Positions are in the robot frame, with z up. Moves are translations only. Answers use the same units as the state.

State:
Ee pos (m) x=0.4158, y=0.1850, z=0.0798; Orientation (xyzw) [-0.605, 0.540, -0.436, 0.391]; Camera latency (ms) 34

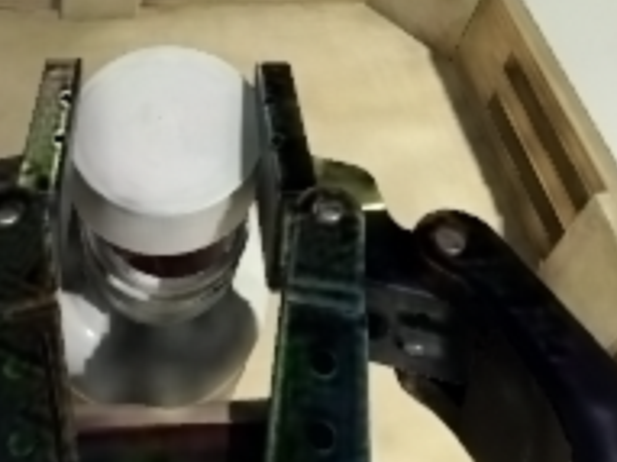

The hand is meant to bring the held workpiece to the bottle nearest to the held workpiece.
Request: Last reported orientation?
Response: [-0.605, 0.540, -0.436, 0.391]

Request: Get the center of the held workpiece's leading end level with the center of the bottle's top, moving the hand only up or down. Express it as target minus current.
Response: x=0.0000, y=0.0000, z=-0.0133
